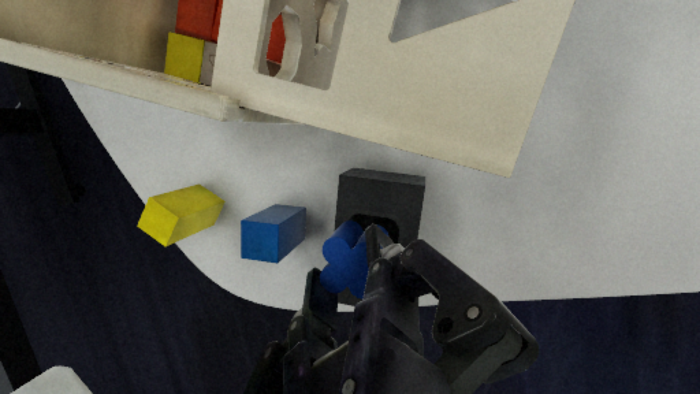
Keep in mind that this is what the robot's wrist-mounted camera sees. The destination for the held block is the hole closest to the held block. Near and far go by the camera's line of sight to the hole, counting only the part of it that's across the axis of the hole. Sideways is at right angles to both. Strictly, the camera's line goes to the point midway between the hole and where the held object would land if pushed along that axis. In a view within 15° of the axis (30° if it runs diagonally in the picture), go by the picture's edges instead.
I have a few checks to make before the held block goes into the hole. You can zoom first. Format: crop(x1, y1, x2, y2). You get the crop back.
crop(310, 150, 450, 290)
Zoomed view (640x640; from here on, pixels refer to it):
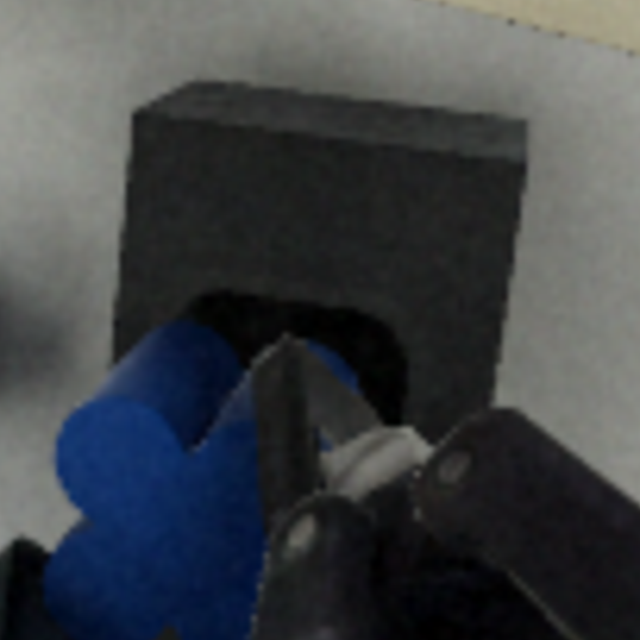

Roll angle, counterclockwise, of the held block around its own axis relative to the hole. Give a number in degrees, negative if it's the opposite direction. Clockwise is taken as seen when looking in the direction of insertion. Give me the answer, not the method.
0

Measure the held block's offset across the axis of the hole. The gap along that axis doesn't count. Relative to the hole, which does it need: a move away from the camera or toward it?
toward
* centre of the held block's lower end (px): [237, 443]
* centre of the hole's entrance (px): [278, 417]
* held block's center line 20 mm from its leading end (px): [210, 489]
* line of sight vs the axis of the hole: 20 degrees
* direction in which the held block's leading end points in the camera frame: [0.22, -0.18, 0.96]

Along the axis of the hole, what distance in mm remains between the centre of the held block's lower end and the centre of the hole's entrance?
Unclear at this size: roughly 0 to 11 mm. A closer look would settle it.
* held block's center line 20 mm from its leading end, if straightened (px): [212, 490]
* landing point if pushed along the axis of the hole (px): [240, 438]
